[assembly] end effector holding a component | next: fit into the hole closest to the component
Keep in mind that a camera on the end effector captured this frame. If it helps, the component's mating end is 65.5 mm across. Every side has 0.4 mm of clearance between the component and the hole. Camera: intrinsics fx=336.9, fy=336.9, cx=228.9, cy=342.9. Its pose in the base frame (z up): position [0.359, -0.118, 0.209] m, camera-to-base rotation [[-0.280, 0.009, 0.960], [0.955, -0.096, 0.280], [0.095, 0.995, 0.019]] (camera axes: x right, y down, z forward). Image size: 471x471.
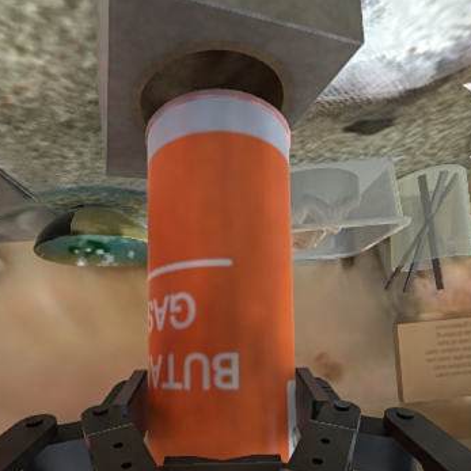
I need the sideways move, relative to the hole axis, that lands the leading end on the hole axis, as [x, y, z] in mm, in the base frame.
[3.0, -0.3, 0.0]
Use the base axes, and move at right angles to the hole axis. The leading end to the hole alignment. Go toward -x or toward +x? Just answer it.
+x
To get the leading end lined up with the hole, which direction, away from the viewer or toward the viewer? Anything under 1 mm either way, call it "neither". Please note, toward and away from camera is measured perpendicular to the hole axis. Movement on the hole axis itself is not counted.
Away
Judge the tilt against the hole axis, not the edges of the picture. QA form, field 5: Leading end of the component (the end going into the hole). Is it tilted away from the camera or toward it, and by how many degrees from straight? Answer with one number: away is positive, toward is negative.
5°
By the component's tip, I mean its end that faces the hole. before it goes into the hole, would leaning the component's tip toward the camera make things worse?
no
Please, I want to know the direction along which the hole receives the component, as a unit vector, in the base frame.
[0.00, 0.00, -1.00]
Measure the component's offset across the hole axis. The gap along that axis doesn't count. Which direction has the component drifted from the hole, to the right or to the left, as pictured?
It has drifted to the right.
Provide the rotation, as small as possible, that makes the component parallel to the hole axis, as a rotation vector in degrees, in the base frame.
[-6, 3, 0]
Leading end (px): (218, 145)
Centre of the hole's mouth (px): (212, 110)
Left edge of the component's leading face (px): (148, 147)
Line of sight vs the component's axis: 56°
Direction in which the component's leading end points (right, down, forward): [-0.02, -1.00, 0.06]
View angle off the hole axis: 56°
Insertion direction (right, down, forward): [-0.09, -1.00, -0.02]
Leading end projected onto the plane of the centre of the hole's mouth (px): (214, 106)
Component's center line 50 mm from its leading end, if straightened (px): (228, 253)
